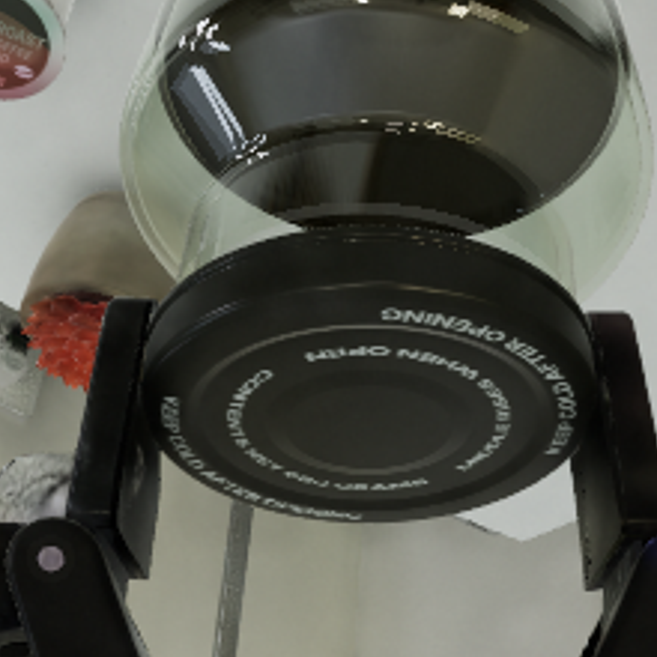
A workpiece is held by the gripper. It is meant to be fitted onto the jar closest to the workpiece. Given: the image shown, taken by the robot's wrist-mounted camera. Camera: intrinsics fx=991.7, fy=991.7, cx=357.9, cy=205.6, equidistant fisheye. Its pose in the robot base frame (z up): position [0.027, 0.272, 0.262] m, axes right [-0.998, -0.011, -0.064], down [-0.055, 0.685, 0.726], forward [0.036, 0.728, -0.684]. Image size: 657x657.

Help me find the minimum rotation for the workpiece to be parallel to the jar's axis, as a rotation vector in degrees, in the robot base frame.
[0, 3, 0]
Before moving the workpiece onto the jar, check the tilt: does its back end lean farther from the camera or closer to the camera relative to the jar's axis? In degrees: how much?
0°
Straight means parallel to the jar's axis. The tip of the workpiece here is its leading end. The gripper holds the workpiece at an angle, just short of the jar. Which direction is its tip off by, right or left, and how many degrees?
Left, 3 degrees
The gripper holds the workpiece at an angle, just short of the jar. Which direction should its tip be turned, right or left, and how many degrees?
Right, 3 degrees
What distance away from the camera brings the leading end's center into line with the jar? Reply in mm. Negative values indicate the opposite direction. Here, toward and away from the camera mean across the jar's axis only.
-4.9
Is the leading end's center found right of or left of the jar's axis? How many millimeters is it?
0.4 mm left
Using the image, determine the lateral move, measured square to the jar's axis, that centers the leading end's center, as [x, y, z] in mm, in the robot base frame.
[-0.5, -4.9, 0.0]
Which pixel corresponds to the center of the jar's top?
(373, 343)
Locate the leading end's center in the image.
(368, 374)
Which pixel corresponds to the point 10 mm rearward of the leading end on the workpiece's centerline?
(368, 431)
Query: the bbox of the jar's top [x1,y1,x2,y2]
[169, 201, 579, 444]
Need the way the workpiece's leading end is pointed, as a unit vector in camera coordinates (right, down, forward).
[0.01, -0.73, 0.68]
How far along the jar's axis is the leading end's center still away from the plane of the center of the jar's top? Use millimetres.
2.2 mm
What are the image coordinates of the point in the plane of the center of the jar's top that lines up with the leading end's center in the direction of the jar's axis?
(369, 362)
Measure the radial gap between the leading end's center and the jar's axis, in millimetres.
4.9
